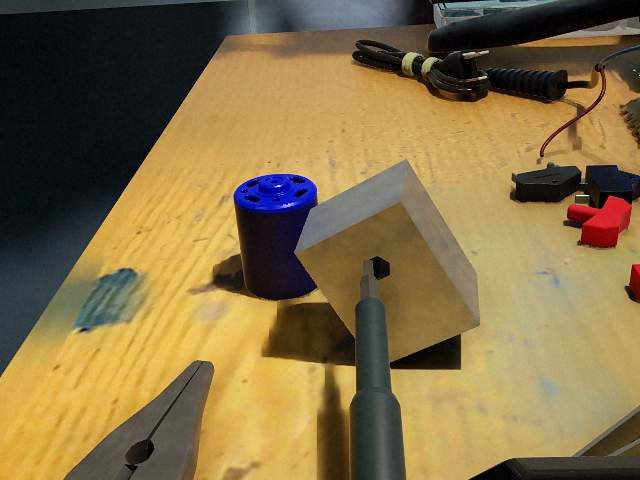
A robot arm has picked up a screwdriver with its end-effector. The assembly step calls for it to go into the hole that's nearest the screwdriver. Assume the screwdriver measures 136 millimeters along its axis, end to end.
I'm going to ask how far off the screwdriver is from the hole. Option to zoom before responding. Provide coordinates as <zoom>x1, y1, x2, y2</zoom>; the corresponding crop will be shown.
<zoom>290, 200, 430, 340</zoom>
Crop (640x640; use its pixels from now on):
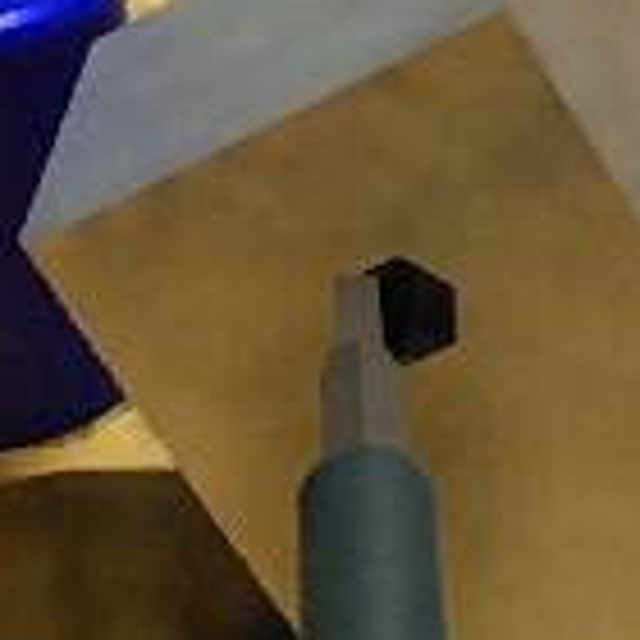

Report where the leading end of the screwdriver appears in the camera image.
(355, 278)

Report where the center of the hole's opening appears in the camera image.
(400, 312)

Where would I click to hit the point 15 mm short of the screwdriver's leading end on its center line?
(364, 458)

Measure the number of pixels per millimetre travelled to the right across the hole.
17.8

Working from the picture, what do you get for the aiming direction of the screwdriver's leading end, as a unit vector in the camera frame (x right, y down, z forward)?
[0.02, -0.60, 0.80]

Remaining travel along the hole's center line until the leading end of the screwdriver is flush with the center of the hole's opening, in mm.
2.2 mm

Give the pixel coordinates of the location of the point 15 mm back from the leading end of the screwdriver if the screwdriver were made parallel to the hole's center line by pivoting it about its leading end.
(327, 423)

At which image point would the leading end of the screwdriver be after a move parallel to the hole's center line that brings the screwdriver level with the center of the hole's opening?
(359, 258)

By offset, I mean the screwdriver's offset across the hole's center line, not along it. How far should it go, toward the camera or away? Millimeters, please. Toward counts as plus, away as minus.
-3.0 mm

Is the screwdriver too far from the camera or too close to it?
Too close to the camera, by 3.0 mm.

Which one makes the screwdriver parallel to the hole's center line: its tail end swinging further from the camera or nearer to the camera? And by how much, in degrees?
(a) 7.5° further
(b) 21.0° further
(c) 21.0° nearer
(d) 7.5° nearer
d

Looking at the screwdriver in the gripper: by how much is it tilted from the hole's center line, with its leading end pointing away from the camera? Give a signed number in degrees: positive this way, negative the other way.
-7.5

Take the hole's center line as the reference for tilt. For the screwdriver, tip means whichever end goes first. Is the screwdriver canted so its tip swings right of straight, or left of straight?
Left

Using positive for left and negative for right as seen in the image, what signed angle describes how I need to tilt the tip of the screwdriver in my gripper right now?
-8.3°
